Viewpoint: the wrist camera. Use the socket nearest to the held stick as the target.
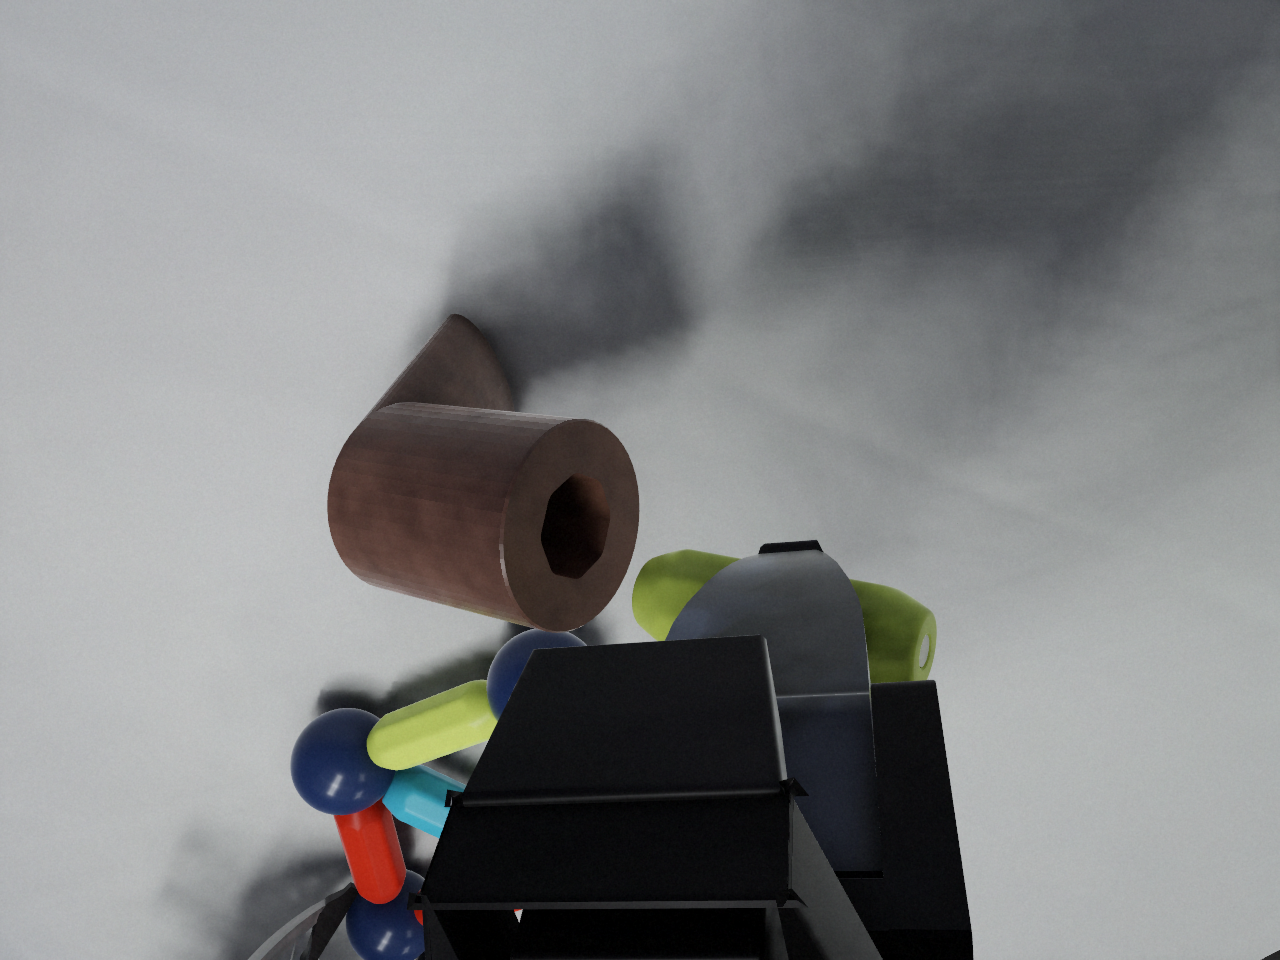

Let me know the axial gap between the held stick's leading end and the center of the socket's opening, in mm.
19
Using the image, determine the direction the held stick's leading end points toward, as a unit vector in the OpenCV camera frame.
[-0.84, -0.12, 0.53]
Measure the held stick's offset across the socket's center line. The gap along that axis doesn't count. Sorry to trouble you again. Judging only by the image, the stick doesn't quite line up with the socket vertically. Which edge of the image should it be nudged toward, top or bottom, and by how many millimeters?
Top, 10 mm
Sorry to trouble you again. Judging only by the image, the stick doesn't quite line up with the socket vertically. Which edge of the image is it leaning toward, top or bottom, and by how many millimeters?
Bottom, 10 mm
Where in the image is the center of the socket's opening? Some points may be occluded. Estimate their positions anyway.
(577, 526)
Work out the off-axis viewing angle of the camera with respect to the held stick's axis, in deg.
59.9
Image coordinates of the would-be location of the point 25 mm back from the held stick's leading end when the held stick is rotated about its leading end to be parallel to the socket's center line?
(767, 617)
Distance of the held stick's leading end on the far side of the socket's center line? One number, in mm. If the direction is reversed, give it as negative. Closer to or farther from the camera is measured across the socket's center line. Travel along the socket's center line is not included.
2
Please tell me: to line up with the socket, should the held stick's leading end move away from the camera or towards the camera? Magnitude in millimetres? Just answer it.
2 mm towards
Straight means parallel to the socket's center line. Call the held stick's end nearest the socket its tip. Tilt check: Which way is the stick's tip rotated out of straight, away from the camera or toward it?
The tip is rotated 3.7° toward the camera.
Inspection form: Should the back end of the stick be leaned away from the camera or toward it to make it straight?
The back end should be leaned 3.7° toward the camera.
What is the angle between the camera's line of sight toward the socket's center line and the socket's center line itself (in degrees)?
51.5
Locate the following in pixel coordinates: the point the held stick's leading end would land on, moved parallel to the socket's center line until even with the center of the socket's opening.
(573, 575)
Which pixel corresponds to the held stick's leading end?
(649, 591)
